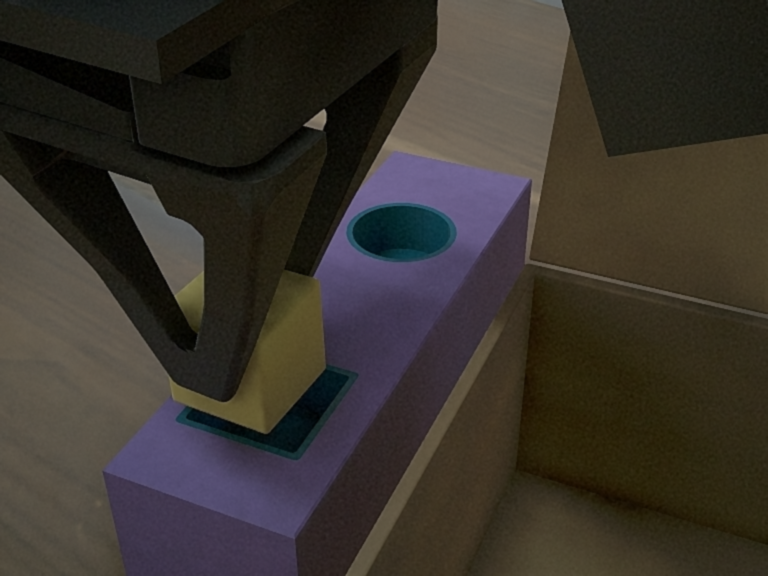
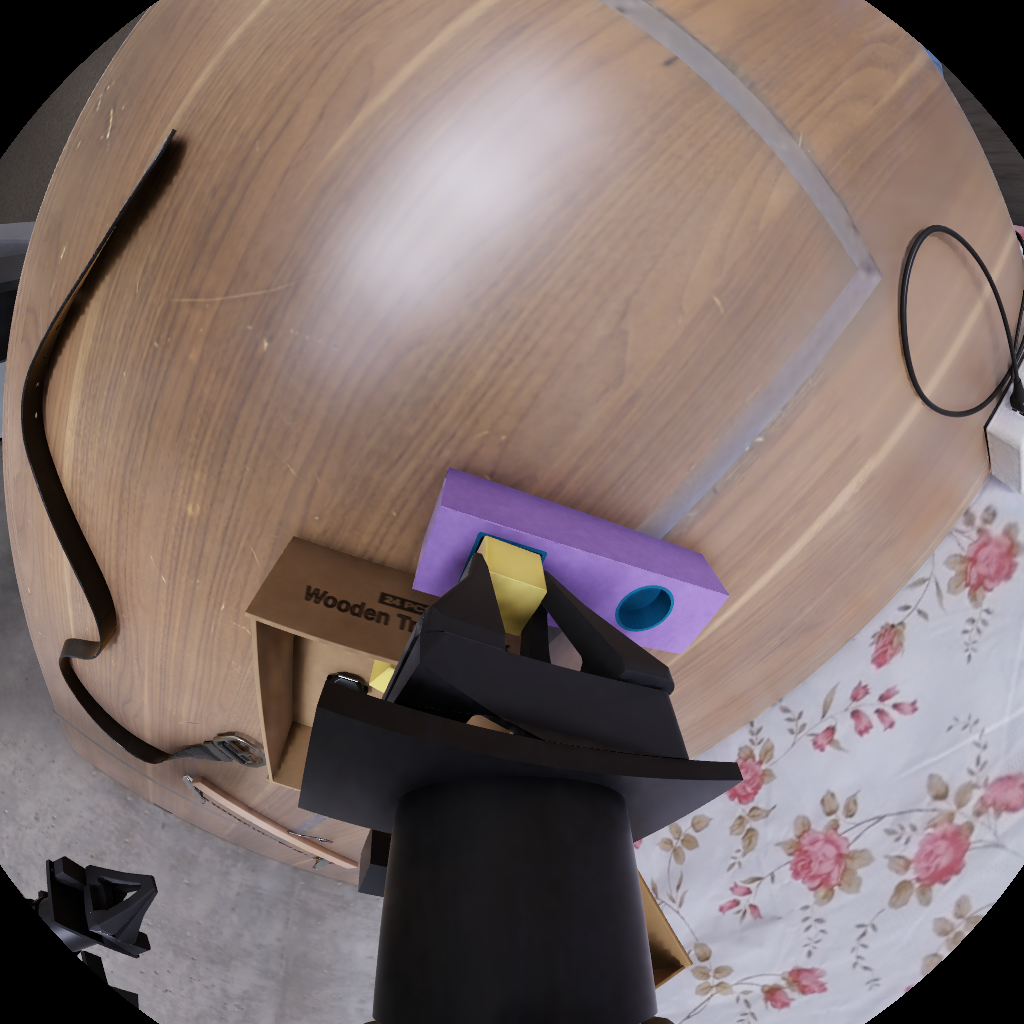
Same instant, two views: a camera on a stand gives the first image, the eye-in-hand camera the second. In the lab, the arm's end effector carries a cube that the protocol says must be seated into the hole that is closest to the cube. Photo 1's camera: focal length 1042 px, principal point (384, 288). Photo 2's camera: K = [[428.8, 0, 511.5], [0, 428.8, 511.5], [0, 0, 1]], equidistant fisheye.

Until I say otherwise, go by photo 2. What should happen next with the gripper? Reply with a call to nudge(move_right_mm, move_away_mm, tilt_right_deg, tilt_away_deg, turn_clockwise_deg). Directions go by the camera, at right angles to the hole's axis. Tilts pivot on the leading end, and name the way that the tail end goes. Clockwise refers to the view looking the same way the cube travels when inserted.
nudge(0.0, 4.0, -1, 1, -4)

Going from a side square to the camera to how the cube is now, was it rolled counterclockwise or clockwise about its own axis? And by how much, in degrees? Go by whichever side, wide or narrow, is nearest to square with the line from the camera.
clockwise, 27°
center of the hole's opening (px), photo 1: (269, 396)
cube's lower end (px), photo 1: (250, 384)
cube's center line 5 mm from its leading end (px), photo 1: (248, 368)
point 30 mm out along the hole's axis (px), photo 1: (259, 291)
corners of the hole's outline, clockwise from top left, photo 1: (247, 346), (350, 376), (294, 454), (184, 418)
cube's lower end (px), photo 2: (501, 567)
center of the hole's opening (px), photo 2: (501, 570)
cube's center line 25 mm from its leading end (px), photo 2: (503, 605)
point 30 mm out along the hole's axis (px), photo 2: (503, 616)
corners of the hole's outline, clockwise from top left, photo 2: (481, 535), (543, 554), (518, 600), (461, 584)
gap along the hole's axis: 3.6 mm
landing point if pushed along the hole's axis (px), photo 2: (500, 562)
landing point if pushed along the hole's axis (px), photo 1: (252, 396)
